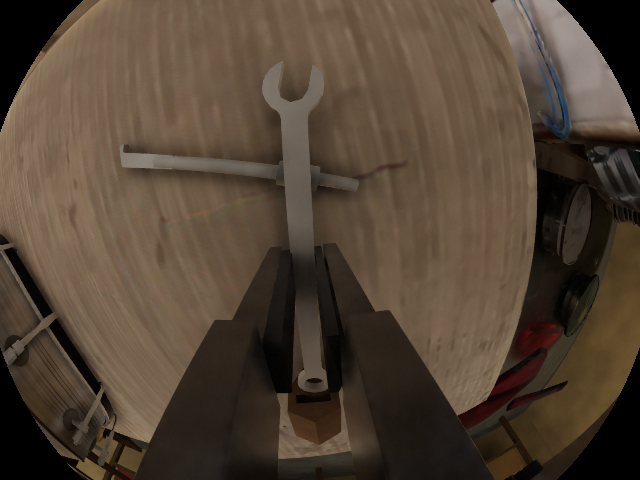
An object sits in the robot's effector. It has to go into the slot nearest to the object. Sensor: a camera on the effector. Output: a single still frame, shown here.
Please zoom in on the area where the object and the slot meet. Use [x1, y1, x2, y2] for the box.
[250, 290, 370, 410]
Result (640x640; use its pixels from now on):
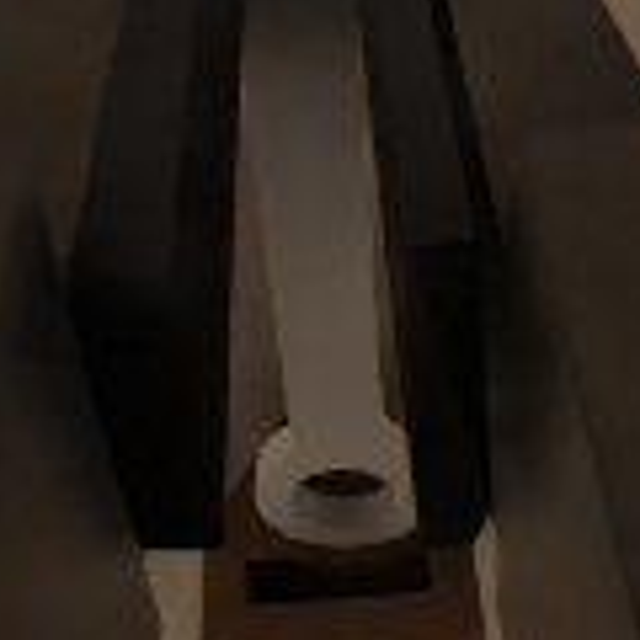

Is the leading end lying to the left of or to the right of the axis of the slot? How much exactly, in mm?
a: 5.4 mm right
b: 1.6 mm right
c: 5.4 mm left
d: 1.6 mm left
b

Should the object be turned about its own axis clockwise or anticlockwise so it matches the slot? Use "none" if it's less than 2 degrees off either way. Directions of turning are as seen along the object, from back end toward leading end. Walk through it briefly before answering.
Across its leading end, its midline runs from [299, 532] to [399, 529]
Matched to the slot, that would run from [299, 534] to [399, 526]
So it's rolled about 4° clockwise
So: Anticlockwise

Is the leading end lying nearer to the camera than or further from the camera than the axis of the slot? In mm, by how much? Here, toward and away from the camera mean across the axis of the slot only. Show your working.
Leading end at [349, 531], slot at [337, 576]
Gap along the axis ≈ 2.1 mm
Pushed straight in, it lands at [351, 544]
Its miss has a component of 30.8 px further from the camera
Scale that way ≈ 8.73 px/mm
Offset = 30.8 / 8.73 = 3.5 mm
So: Further, 3.5 mm

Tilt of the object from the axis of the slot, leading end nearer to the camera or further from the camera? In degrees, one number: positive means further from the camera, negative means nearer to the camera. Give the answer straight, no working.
+1
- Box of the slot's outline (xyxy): [244, 545, 433, 605]
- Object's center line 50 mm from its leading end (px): [301, 87]
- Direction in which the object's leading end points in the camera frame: [0.05, 0.95, 0.32]
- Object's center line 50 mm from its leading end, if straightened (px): [290, 80]
